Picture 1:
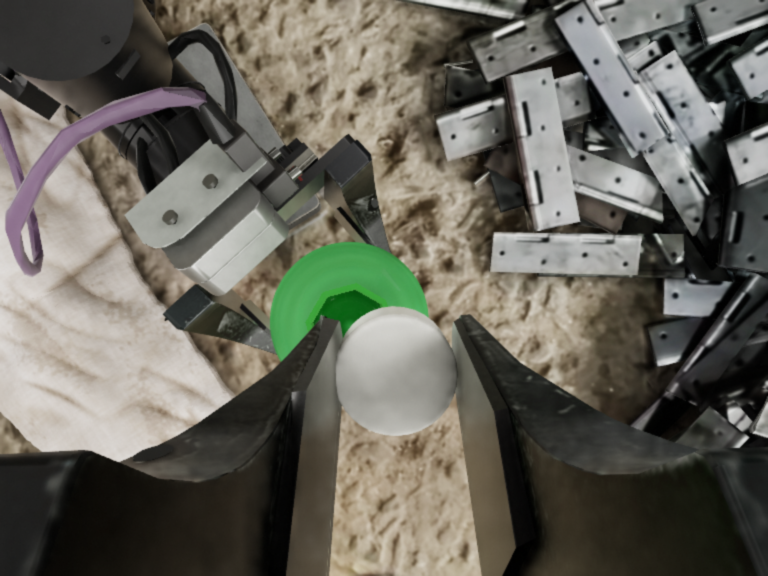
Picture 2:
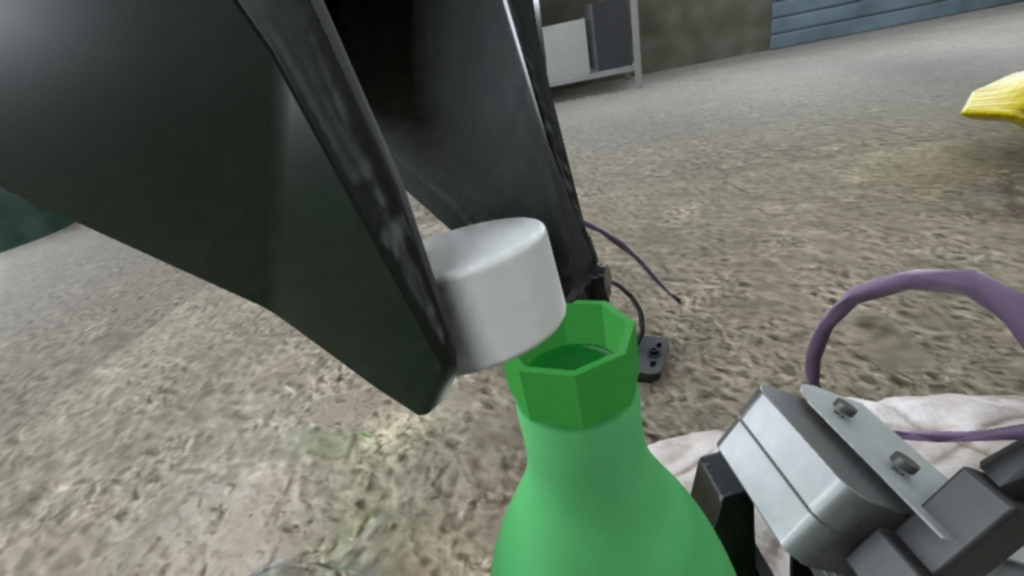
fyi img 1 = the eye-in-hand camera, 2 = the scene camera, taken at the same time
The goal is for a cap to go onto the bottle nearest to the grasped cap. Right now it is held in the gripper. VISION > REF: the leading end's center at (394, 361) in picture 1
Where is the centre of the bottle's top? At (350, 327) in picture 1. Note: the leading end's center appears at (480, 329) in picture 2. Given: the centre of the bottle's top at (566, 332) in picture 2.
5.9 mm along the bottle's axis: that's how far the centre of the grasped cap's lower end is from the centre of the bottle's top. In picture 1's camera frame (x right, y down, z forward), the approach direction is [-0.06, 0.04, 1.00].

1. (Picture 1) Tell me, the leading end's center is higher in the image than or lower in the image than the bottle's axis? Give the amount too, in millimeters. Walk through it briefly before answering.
Leading end at (394, 361), bottle at (350, 327)
Gap along the axis ≈ 5.9 mm
Pushed straight on, it lands at (392, 359)
Its miss has a component of 32.5 px down in the image
Scale that way ≈ 3.64 px/mm
Offset = 32.5 / 3.64 = 8.9 mm
Final answer: Lower, 8.9 mm
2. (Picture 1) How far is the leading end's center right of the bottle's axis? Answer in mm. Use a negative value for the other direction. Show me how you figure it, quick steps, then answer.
Leading end at (394, 361), bottle at (350, 327)
Gap along the axis ≈ 5.9 mm
Pushed straight on, it lands at (392, 359)
Its miss has a component of 42.1 px right
Scale that way ≈ 3.63 px/mm
Offset = 42.1 / 3.63 = 11.6 mm
Final answer: 11.6
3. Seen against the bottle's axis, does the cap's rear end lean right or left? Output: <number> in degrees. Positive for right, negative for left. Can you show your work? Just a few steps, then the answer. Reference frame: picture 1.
Leading end at (394, 361)
10 mm back along its center line: (395, 371)
If it were straight, that would be at (397, 365)
The difference has a component of 1.9 px left
At about 4.03 px/mm, that's 1.9 / 4.03 = 0.5 mm
Its rear end leans asin(0.5 / 10) = 3° that way, so its leading end points right
Final answer: -3
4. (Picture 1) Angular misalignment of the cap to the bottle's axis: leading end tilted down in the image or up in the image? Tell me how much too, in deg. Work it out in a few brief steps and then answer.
Leading end at (394, 361)
10 mm back along its center line: (395, 371)
If it were straight, that would be at (397, 365)
The difference has a component of 5.7 px down in the image
At about 4.06 px/mm, that's 5.7 / 4.06 = 1.4 mm
Its rear end leans asin(1.4 / 10) = 8° that way, so its leading end points up in the image
Final answer: Up, 8°
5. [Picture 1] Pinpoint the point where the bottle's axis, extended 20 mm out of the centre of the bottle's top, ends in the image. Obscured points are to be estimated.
(350, 330)
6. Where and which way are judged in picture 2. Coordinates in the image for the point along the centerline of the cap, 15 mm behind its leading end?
(453, 247)
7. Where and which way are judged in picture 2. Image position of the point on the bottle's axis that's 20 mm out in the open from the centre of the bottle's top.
(549, 229)
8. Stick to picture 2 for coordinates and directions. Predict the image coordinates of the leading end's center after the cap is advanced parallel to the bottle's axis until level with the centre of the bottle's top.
(488, 357)
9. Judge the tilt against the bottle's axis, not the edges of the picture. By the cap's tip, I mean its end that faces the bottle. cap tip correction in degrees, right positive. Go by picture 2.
-4
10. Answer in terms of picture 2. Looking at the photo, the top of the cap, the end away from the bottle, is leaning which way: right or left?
left
